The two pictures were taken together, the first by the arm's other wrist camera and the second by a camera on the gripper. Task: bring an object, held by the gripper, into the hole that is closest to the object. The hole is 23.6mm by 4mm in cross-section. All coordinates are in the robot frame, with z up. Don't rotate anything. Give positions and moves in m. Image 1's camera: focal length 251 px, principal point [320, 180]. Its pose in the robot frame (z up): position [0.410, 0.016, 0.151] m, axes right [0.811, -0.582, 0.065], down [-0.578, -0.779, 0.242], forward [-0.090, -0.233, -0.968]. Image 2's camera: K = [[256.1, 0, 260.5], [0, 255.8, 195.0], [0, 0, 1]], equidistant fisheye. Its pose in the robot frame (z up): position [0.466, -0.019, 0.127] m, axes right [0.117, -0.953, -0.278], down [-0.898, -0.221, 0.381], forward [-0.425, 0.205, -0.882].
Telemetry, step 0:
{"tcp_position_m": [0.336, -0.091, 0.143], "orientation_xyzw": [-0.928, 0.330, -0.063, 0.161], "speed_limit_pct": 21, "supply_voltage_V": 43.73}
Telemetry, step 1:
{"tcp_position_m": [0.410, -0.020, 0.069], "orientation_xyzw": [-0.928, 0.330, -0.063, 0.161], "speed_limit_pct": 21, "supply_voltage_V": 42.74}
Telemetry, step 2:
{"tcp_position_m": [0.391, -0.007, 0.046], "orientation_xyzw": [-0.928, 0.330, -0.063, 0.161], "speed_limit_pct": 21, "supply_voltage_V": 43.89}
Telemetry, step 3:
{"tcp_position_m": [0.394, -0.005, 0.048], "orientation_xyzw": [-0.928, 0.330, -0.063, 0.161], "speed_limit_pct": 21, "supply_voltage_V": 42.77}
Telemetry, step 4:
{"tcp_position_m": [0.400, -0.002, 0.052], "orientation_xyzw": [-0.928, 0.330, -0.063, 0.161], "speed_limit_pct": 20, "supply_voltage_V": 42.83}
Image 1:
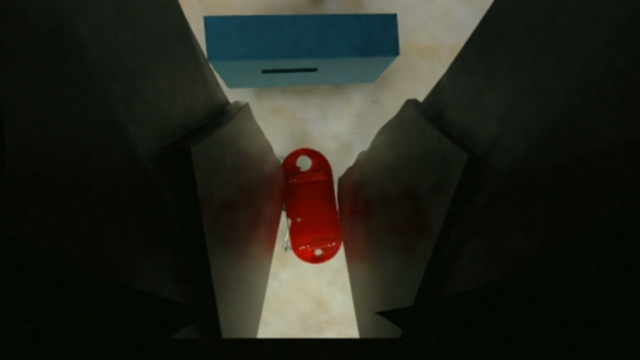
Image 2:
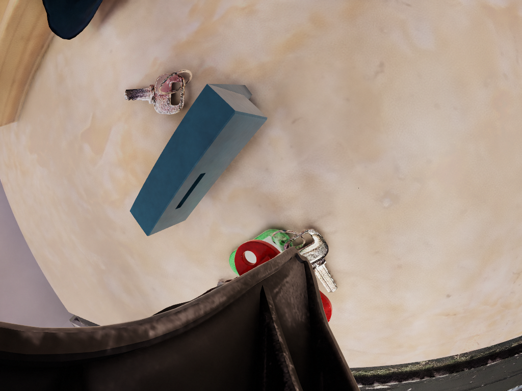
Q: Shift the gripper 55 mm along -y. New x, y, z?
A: [0.400, -0.057, 0.052]
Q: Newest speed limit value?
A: 20%
